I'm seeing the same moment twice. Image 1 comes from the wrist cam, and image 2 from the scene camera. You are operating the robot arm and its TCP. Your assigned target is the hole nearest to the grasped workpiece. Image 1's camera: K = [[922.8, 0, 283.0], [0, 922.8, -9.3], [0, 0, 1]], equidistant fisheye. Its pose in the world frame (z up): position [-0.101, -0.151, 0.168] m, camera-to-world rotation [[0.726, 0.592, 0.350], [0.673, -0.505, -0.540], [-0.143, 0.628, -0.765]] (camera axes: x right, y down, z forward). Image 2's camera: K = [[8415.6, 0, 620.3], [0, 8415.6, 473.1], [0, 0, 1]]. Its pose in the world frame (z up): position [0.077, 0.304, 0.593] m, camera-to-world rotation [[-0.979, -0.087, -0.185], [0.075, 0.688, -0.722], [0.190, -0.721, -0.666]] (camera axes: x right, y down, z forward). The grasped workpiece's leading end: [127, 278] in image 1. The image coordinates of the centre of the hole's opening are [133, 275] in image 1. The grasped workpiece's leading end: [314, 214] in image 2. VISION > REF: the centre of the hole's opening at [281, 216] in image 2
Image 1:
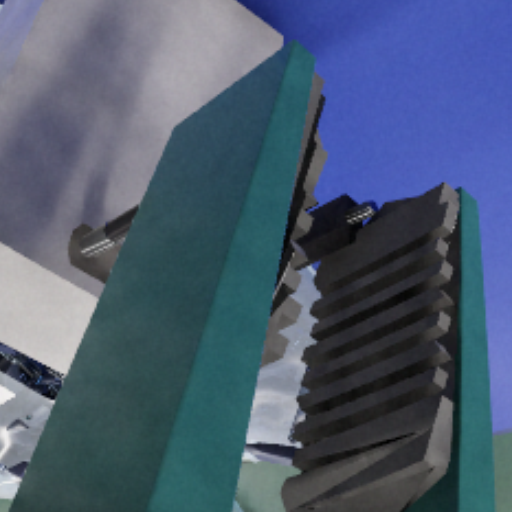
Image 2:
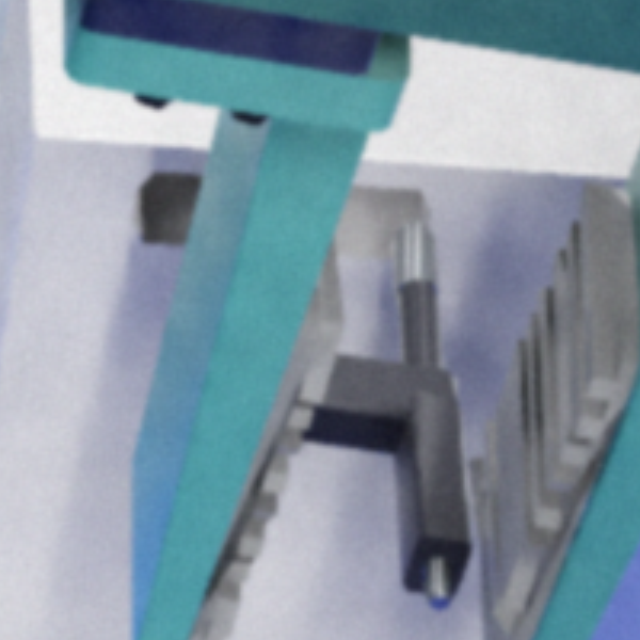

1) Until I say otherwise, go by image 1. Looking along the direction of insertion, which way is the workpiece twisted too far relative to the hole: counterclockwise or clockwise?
clockwise

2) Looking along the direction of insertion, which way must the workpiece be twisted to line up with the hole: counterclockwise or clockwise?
counterclockwise

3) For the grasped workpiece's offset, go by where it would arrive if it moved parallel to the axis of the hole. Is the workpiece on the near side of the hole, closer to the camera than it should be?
Yes

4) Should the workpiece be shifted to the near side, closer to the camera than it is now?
No

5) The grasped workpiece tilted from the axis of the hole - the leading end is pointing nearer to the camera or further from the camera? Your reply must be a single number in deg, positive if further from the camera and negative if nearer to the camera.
-0.6
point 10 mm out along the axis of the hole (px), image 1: [166, 258]
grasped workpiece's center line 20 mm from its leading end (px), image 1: [198, 241]
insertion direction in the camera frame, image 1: [-0.67, 0.51, 0.54]
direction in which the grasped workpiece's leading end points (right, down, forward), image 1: [-0.68, 0.51, 0.53]
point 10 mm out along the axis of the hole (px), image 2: [286, 288]
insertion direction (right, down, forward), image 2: [-0.08, -0.69, 0.72]
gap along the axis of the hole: 3 mm
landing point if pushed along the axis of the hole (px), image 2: [313, 194]
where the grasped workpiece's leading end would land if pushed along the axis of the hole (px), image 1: [118, 283]

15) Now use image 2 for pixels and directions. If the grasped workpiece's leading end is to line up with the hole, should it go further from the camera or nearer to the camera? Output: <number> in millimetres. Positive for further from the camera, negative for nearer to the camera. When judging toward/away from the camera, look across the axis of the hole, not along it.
2

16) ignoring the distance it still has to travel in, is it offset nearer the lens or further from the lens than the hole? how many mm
nearer the lens, 2 mm
